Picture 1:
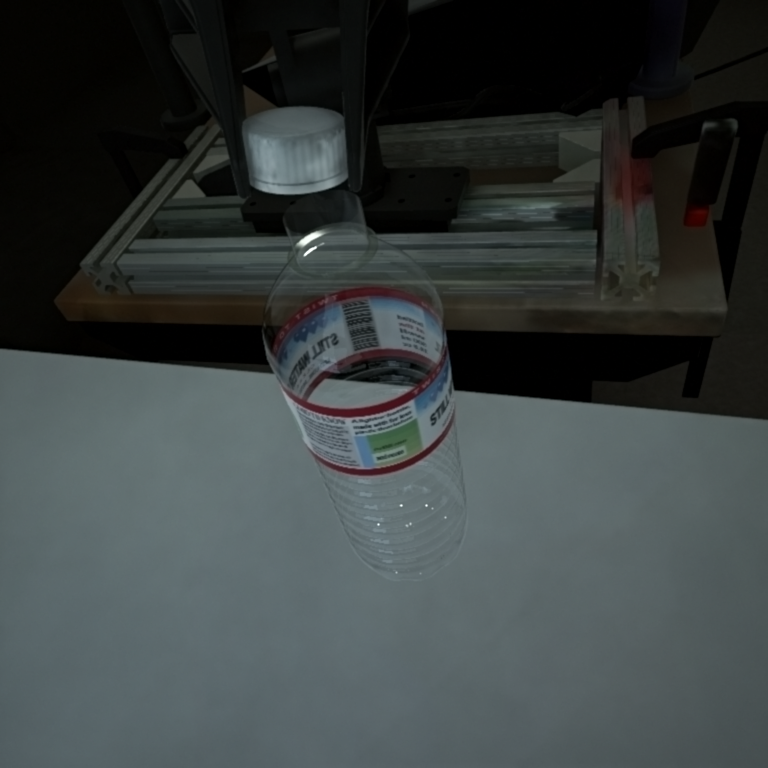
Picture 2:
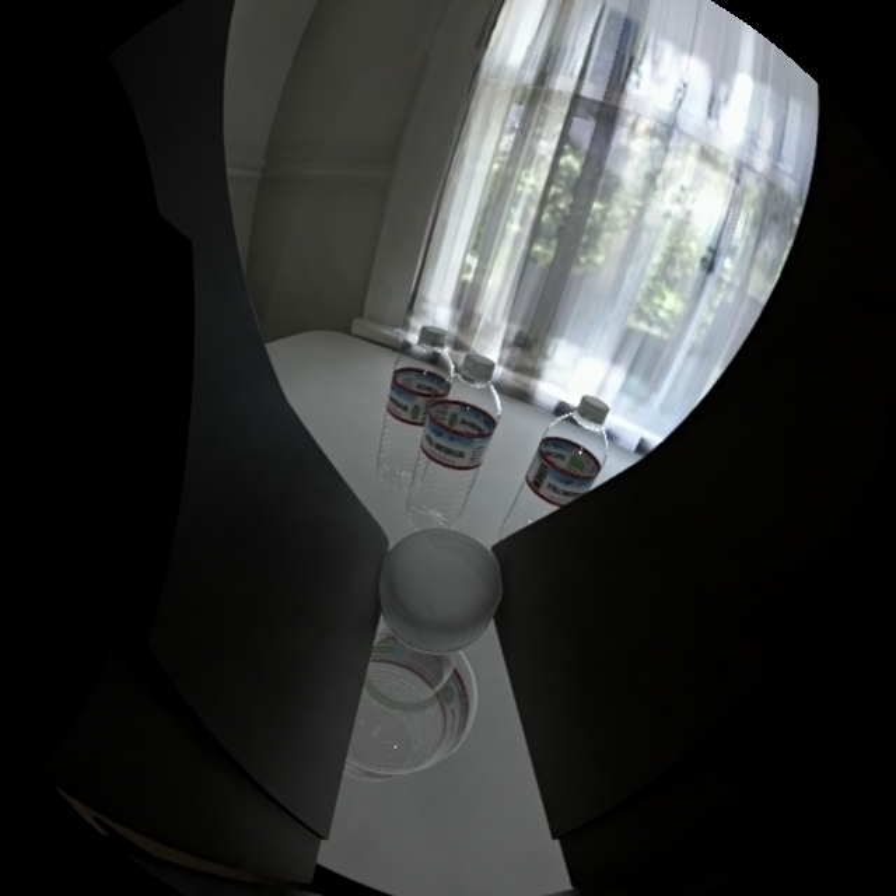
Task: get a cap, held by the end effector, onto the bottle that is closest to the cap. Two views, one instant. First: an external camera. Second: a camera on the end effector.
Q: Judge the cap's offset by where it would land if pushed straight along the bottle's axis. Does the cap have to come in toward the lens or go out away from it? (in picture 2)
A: in

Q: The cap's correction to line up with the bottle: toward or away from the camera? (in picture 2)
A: Toward

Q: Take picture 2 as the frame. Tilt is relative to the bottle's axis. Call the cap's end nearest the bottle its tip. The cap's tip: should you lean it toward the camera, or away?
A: toward

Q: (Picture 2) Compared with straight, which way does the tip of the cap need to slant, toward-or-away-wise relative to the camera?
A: Toward the camera

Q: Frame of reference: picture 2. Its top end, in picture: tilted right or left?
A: left
